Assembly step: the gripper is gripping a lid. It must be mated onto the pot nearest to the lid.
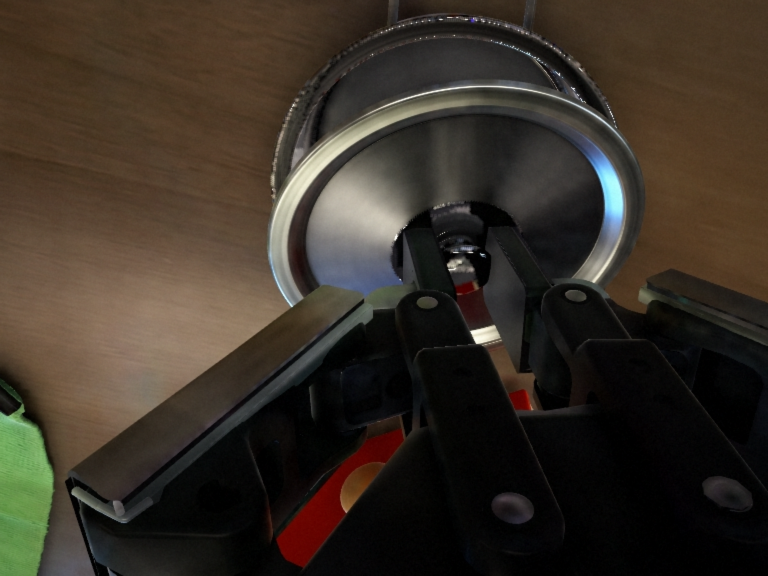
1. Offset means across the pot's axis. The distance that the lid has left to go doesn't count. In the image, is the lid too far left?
No

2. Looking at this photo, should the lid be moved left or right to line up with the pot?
It should be moved left.

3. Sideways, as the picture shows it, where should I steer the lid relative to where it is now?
Further left

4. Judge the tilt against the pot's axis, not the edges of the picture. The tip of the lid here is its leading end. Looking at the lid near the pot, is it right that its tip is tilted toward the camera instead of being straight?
Yes

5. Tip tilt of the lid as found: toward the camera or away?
As found, the tip is tilted 13° toward the camera.

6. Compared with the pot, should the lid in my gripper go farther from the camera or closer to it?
It should go closer to the camera.

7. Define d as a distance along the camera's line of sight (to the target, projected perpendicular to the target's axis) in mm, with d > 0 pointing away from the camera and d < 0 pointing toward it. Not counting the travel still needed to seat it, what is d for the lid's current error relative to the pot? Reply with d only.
4.1

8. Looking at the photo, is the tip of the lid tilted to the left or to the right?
To the left.

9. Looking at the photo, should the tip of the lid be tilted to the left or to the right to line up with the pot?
To the right.

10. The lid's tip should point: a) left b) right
b
